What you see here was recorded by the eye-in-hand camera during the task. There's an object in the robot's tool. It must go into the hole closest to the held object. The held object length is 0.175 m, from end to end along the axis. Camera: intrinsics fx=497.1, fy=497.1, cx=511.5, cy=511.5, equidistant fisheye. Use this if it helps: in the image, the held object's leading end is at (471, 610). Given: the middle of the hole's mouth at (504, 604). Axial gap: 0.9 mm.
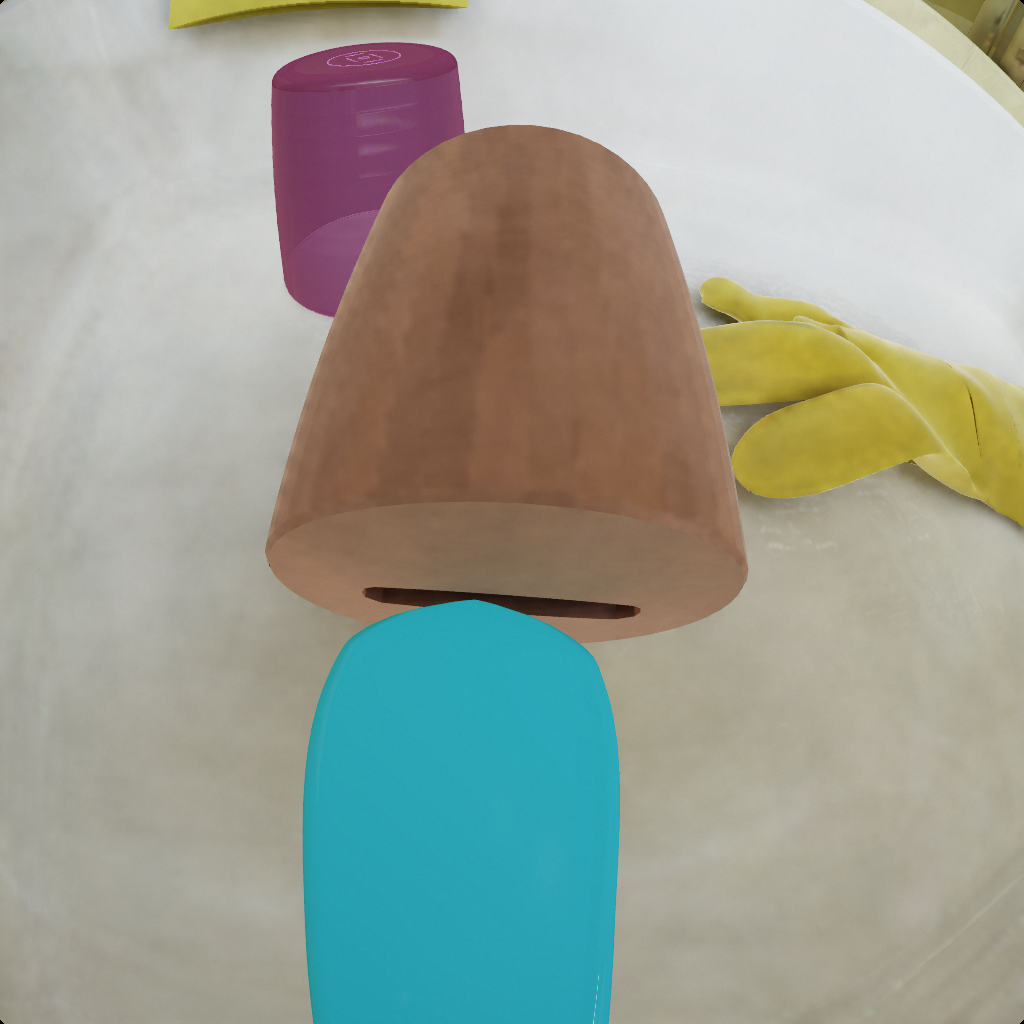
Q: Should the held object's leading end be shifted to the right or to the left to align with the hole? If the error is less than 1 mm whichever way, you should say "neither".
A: Right

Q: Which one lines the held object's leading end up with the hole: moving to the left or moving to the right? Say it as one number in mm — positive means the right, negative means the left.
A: +3.1

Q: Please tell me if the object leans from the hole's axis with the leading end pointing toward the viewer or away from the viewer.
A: Away

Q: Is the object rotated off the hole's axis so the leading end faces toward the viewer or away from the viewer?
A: Away

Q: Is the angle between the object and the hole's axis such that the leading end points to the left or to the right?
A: Left

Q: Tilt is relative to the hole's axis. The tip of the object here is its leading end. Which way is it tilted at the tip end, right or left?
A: left

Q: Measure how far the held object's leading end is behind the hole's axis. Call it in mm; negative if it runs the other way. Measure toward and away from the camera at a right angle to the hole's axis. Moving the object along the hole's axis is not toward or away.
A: -0.3

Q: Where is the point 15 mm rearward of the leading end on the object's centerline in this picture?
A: (467, 768)

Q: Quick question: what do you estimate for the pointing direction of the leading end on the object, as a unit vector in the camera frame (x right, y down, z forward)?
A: [-0.01, -0.76, 0.65]

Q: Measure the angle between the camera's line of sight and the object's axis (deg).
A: 61 degrees

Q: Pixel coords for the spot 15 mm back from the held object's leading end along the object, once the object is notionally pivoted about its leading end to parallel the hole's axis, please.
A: (462, 770)

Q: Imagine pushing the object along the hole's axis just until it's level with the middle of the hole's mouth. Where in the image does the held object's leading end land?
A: (472, 602)

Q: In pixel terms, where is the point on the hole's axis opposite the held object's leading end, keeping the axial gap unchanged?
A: (504, 613)
